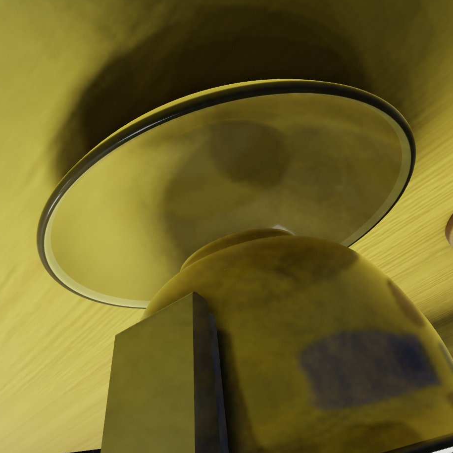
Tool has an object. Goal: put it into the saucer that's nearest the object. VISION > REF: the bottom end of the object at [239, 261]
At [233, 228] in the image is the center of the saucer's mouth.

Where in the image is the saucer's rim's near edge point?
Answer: [198, 112]
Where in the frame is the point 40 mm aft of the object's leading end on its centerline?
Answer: [288, 415]
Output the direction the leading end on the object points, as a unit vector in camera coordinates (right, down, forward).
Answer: [-0.24, -0.81, 0.53]
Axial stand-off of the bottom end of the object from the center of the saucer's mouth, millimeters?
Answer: 3.6 mm
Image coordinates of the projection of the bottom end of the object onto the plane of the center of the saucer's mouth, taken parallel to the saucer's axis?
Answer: [235, 249]
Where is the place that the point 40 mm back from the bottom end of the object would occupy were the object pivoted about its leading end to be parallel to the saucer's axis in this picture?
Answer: [287, 415]
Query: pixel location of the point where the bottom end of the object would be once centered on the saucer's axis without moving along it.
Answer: [237, 240]
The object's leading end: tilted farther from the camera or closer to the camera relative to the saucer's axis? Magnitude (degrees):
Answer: 0 degrees
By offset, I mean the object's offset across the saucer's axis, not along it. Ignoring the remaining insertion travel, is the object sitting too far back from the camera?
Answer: Yes.
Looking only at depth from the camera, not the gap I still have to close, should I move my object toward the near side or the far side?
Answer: Toward the near side.
